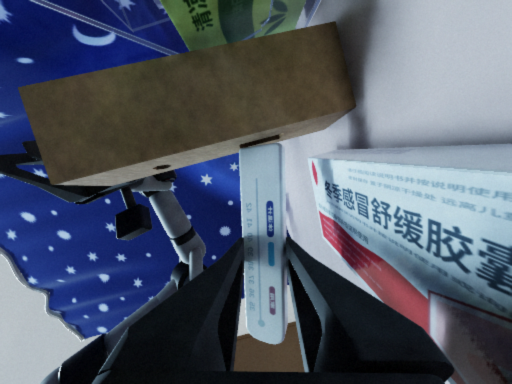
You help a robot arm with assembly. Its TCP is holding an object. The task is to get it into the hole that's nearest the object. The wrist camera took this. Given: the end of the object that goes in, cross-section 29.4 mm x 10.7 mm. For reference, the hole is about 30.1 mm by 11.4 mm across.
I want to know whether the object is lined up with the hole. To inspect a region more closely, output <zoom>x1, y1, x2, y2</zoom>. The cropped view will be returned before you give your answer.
<zoom>140, 90, 370, 320</zoom>
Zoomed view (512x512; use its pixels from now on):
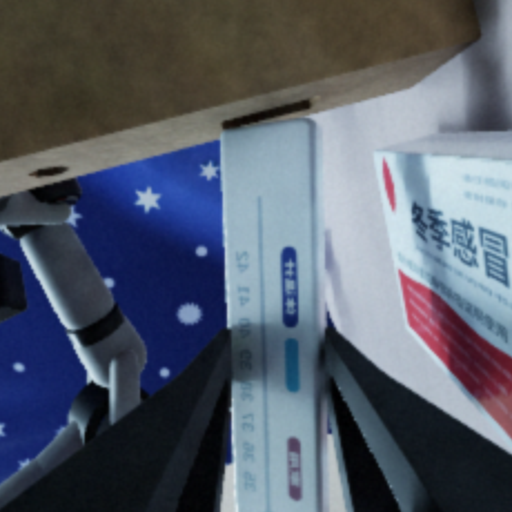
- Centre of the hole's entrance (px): [269, 114]
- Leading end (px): [271, 123]
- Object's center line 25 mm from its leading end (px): [274, 208]
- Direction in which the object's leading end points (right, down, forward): [-0.04, -0.99, -0.11]
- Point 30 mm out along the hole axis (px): [296, 210]
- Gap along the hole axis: 3.5 mm
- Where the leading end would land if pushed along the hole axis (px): [268, 111]
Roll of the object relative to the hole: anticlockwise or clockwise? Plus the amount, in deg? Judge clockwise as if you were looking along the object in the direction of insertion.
28° anticlockwise
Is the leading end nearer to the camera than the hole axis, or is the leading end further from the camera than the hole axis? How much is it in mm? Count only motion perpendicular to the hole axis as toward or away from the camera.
Can't tell exactly from this view: probably between 13.0 mm nearer and 2.0 mm nearer. I'd look again from closer, or from another side.
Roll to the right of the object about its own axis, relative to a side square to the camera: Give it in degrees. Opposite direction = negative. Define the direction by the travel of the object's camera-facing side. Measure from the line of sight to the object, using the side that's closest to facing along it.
-20
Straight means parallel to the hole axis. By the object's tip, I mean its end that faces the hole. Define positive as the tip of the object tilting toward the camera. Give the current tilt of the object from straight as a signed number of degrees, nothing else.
2
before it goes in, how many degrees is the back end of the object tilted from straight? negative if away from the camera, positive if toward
-2°
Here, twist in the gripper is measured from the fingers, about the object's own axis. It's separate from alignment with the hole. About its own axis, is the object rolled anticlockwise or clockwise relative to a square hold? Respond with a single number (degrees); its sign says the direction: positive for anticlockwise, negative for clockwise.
21
